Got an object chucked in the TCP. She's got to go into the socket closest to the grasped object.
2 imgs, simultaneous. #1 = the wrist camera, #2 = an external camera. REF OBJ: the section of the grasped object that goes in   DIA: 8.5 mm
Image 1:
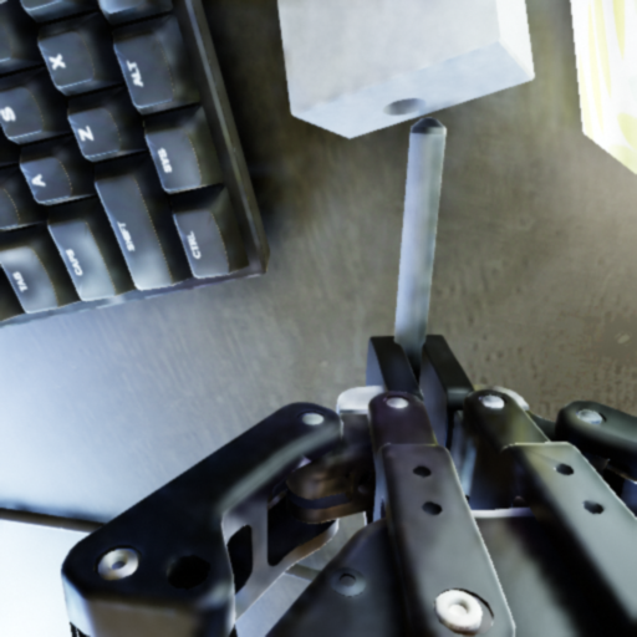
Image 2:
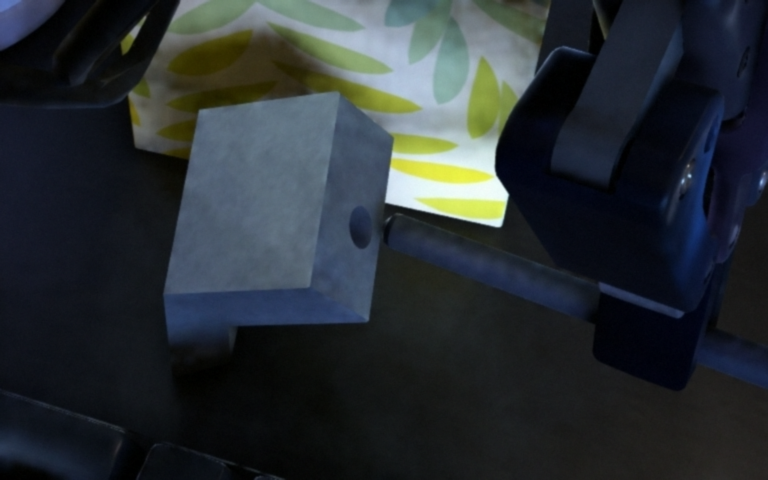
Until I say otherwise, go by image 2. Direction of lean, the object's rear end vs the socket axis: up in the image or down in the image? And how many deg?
Down, 22°
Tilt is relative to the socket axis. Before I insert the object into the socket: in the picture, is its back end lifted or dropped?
Dropped
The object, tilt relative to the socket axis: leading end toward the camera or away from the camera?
Toward
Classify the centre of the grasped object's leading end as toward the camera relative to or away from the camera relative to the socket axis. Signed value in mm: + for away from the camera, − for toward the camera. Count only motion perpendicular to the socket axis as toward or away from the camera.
8
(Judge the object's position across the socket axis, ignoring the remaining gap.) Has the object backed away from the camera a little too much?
Yes
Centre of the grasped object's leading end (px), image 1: [429, 117]
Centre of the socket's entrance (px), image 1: [404, 107]
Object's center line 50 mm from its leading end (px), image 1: [412, 313]
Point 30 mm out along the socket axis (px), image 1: [420, 235]
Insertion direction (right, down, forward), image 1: [-0.12, -0.99, 0.02]
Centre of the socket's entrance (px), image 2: [360, 227]
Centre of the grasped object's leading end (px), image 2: [383, 226]
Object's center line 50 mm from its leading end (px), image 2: [577, 297]
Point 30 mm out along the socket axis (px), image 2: [476, 219]
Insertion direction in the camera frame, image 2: [-0.86, 0.06, 0.51]
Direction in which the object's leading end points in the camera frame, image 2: [-0.86, -0.32, 0.40]
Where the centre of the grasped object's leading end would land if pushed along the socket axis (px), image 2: [378, 226]
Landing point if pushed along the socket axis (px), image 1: [428, 111]
